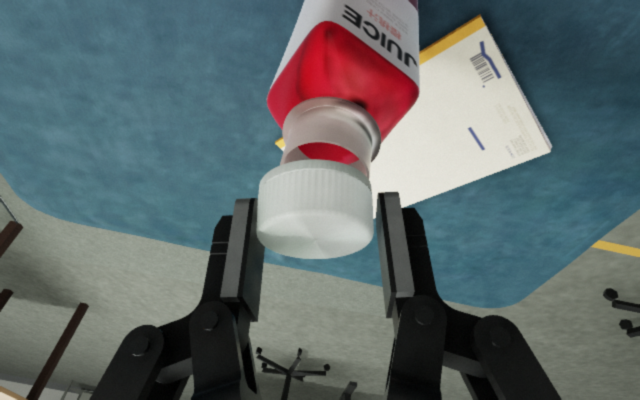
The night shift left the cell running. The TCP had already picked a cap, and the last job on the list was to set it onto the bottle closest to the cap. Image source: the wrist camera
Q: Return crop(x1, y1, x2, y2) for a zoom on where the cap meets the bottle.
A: crop(210, 100, 380, 270)
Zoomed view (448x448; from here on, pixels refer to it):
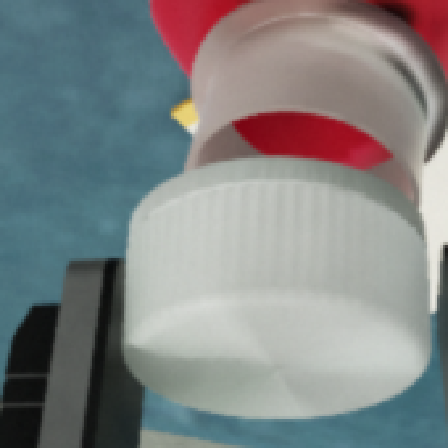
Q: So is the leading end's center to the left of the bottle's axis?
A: Yes
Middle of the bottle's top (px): [301, 197]
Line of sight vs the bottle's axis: 47.0 degrees
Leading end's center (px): [278, 239]
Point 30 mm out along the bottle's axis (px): [269, 369]
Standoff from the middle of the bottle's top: 8.9 mm
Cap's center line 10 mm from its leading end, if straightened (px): [267, 295]
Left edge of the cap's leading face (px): [127, 232]
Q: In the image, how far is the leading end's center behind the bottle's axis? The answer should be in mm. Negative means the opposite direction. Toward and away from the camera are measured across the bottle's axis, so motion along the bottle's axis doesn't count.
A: -0.2
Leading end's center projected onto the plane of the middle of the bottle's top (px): [287, 193]
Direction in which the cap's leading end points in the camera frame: [-0.01, -0.88, 0.48]
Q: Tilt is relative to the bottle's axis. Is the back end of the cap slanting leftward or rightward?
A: It slants rightward.
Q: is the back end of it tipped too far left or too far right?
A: right
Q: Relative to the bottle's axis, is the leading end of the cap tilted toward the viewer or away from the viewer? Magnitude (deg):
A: 10.2 degrees toward
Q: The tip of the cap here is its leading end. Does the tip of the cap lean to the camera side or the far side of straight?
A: It leans to the camera side, by 10.2°.
